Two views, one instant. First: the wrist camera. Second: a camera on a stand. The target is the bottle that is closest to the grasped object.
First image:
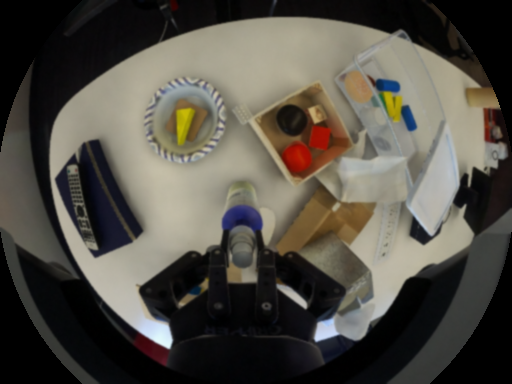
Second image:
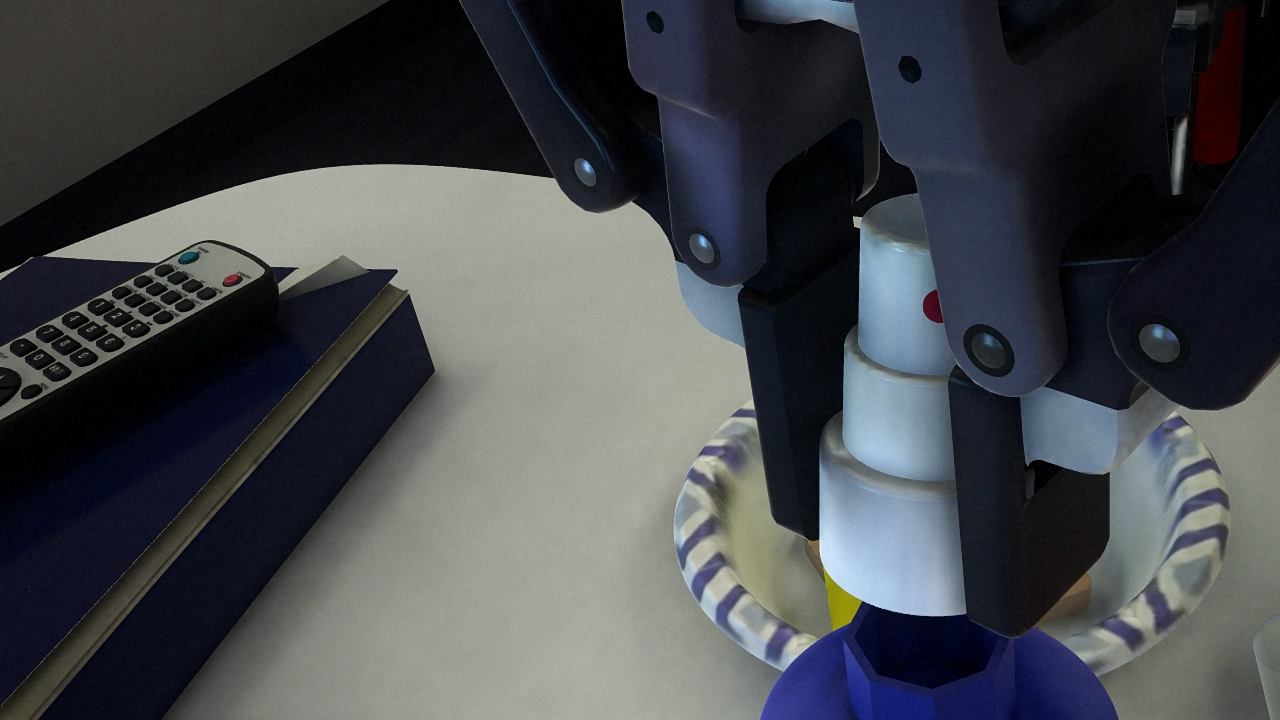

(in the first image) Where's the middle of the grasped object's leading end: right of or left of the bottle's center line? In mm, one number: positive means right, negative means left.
0

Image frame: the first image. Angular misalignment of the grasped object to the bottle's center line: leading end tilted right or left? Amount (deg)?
0°

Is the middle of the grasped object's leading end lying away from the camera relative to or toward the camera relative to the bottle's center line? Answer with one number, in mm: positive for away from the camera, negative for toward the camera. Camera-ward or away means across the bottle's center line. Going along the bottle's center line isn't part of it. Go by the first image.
-2

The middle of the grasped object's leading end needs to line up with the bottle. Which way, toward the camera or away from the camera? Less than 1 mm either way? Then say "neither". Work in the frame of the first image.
Away

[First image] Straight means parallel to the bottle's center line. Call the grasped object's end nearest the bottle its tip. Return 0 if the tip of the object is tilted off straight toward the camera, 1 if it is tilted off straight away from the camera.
1
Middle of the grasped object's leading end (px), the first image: (241, 237)
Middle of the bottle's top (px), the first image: (242, 232)
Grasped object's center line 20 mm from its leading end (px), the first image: (241, 245)
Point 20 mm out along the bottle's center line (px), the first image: (242, 242)
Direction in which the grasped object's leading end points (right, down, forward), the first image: [-0.07, -0.14, 0.99]
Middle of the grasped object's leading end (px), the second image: (926, 552)
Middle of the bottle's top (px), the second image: (926, 633)
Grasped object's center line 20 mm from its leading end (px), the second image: (930, 418)
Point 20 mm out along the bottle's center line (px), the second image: (916, 520)
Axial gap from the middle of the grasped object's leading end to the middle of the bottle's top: 13 mm
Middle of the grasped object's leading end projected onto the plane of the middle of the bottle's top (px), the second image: (932, 623)
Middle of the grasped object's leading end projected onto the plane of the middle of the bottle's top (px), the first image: (241, 231)
